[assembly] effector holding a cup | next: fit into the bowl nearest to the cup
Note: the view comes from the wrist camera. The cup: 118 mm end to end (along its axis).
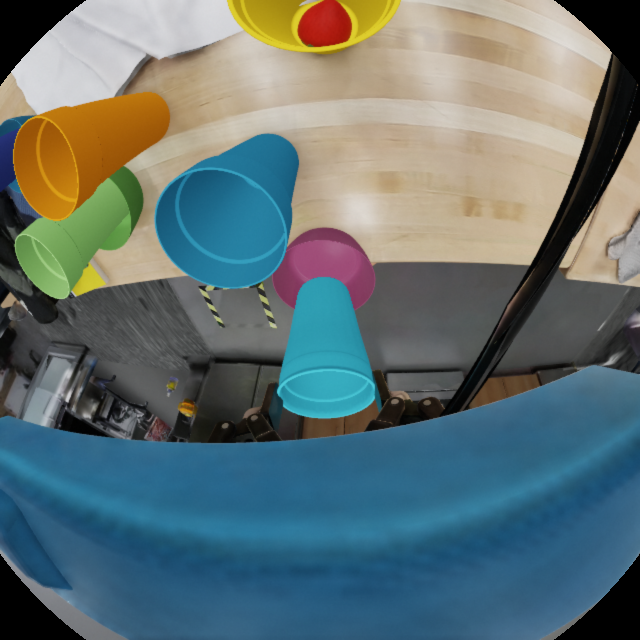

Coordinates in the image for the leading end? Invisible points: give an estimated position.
(323, 296)
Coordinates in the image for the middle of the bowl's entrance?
(323, 283)
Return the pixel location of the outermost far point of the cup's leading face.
(322, 314)
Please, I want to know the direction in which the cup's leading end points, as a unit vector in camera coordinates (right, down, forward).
[-0.01, -0.70, 0.71]
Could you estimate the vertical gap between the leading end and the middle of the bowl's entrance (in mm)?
33.7 mm
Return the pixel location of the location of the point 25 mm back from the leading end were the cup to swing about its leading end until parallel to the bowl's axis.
(322, 314)
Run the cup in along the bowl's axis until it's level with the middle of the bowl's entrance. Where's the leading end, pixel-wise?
(325, 275)
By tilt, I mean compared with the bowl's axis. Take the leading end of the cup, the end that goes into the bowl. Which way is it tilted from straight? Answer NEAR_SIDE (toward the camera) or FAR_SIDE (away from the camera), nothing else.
FAR_SIDE
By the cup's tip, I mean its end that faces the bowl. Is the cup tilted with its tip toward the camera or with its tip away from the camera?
It's tilted 5° with its tip away from the camera.
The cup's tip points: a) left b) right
a
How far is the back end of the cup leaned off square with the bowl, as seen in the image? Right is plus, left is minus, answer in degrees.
4°
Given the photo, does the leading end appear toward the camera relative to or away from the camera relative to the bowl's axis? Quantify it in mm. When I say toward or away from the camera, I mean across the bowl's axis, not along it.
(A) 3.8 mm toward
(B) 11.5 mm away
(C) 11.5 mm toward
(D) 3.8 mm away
C
